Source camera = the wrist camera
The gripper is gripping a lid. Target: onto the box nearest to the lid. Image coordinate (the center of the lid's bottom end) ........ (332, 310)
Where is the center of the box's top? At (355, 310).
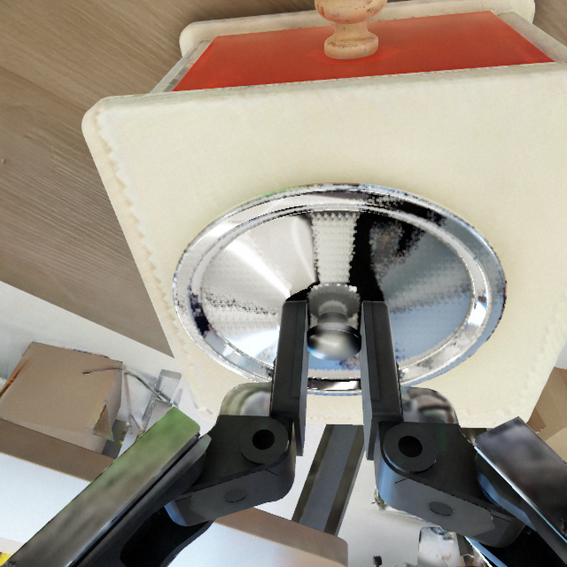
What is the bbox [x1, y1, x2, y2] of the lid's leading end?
[197, 200, 479, 379]
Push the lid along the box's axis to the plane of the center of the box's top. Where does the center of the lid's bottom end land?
(333, 283)
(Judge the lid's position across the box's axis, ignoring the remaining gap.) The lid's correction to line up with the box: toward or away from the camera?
Away
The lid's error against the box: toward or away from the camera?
Toward
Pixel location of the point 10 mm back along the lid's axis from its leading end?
(332, 336)
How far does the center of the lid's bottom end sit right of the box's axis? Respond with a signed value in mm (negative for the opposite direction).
-7.3
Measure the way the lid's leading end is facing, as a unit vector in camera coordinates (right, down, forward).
[0.07, -0.75, 0.66]
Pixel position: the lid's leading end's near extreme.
(327, 200)
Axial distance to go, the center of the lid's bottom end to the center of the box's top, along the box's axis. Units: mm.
12.9 mm
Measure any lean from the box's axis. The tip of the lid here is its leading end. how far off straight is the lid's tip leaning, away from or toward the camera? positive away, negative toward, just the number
-7°
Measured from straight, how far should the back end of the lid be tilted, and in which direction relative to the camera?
7°, toward the camera
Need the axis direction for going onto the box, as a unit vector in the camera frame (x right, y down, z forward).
[0.09, -0.66, 0.74]
